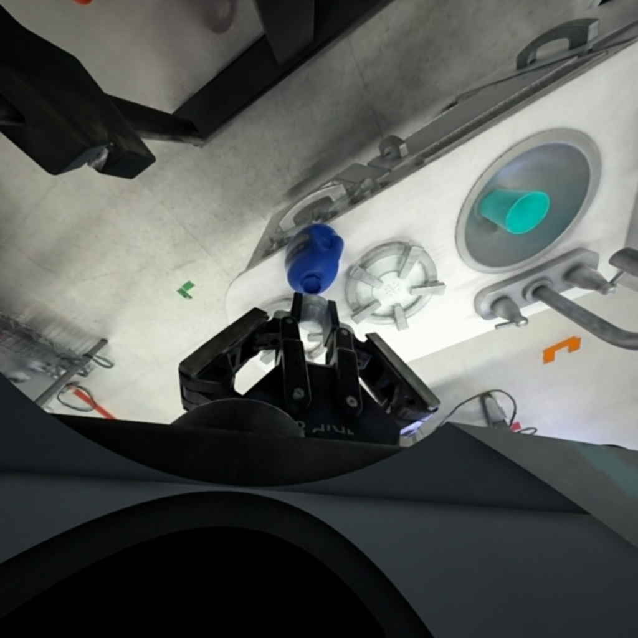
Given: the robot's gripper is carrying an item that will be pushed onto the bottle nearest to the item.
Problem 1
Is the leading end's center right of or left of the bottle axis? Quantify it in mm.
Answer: right, 0.4 mm
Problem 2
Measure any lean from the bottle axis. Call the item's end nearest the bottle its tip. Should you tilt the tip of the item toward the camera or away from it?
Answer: away
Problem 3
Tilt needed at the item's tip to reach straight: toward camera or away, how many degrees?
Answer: Away, 27°
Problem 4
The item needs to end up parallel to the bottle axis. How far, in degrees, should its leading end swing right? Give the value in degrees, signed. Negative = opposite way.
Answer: -8
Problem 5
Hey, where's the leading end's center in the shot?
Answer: (313, 301)
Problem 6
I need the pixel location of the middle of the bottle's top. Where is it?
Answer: (312, 286)
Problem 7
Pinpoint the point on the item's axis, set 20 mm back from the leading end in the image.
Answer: (310, 322)
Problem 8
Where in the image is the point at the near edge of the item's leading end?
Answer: (311, 293)
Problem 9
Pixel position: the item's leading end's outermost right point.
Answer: (327, 302)
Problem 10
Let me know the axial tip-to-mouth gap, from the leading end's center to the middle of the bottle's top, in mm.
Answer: 26.6 mm
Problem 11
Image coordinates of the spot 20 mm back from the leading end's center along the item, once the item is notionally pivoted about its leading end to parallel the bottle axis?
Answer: (313, 315)
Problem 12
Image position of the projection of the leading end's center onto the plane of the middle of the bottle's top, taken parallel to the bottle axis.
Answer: (312, 286)
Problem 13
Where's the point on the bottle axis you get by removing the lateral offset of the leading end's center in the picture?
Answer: (312, 301)
